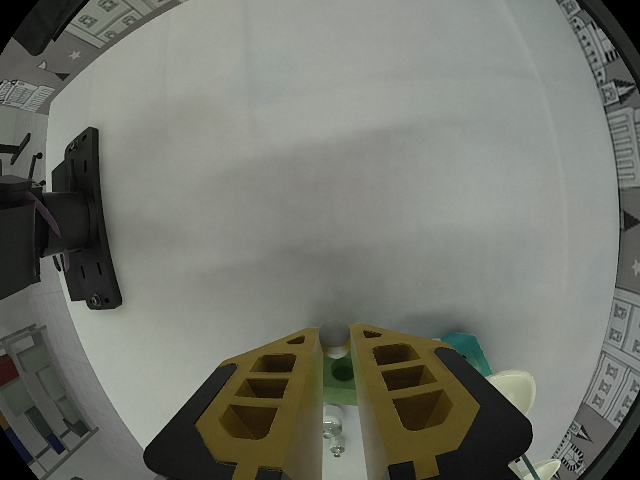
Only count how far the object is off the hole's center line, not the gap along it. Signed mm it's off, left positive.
3 mm
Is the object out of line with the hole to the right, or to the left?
left
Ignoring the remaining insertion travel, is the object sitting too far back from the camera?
No.
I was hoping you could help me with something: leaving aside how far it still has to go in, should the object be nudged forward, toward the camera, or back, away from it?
back
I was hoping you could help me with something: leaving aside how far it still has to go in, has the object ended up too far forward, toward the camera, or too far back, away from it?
forward
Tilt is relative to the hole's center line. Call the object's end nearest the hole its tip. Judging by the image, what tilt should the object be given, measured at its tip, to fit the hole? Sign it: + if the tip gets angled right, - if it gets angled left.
-3°
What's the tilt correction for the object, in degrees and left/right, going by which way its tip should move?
3° left
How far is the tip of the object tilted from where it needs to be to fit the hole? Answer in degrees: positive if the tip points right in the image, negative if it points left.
+3°
